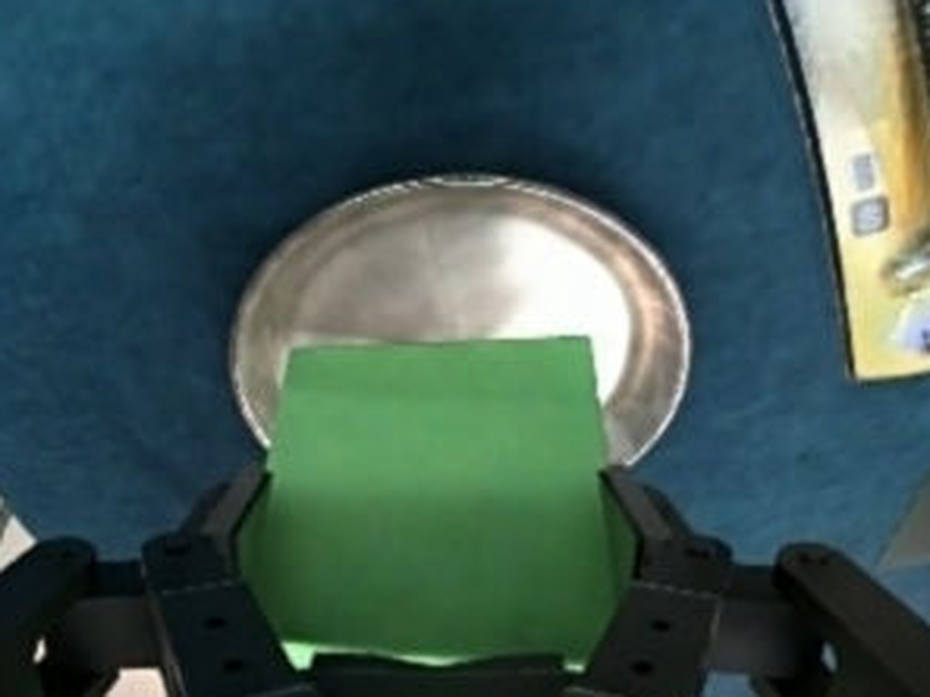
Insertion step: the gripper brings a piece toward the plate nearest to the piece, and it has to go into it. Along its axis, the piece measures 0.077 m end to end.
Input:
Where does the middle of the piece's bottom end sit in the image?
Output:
(440, 423)
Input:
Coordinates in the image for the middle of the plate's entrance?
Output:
(461, 386)
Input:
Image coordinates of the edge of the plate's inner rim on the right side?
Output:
(677, 373)
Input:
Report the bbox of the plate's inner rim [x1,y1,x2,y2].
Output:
[239, 190, 678, 518]
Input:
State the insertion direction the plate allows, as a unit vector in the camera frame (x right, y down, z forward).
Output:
[0.03, -0.59, 0.81]
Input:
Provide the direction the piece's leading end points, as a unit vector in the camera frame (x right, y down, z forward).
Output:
[0.01, -0.63, 0.77]
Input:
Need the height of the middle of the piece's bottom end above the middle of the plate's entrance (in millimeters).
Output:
27 mm
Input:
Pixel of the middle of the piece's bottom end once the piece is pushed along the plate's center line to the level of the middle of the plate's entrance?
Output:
(438, 355)
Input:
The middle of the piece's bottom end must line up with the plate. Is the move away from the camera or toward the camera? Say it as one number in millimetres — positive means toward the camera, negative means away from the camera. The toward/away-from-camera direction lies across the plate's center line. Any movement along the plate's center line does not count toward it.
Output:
-13
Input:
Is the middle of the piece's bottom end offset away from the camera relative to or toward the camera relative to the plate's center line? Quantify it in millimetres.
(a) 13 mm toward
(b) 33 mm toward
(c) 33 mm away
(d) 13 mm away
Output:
a
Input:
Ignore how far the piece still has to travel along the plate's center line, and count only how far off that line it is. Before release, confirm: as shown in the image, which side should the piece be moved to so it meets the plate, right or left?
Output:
Right
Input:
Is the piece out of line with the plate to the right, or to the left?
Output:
left
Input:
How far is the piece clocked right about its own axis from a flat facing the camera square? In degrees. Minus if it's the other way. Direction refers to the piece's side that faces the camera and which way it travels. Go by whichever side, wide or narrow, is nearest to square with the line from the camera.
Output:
+1
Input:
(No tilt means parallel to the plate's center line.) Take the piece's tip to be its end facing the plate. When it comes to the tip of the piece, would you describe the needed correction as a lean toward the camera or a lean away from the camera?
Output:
Away
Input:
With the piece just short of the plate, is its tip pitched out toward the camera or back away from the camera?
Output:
Out toward the camera
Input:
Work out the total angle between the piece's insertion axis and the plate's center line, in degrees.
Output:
4°
